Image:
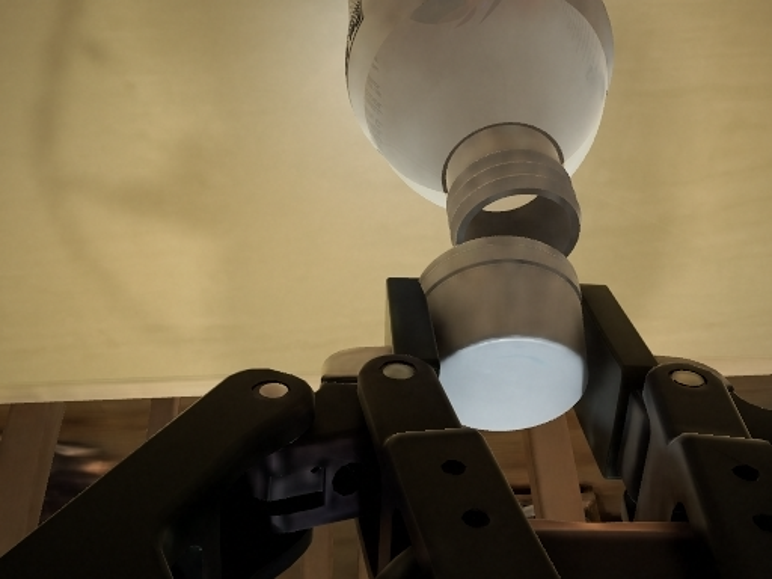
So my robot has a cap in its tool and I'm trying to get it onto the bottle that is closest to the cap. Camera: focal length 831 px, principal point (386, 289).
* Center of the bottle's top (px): (517, 237)
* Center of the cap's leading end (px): (495, 294)
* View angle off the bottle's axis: 43°
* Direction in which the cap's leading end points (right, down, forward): [-0.01, -0.73, 0.68]
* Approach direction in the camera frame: [-0.04, -0.70, 0.71]
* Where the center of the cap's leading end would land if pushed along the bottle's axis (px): (490, 265)
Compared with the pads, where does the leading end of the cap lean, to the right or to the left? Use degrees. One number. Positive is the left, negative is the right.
0
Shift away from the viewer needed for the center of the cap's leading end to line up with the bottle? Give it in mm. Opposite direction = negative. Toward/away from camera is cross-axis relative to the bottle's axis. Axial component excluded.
-6.2
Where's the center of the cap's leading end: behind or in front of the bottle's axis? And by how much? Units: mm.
Behind, 6.2 mm
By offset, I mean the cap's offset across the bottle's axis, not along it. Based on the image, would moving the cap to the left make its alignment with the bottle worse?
Yes
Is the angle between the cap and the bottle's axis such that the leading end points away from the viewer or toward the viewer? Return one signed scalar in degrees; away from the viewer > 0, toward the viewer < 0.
-1
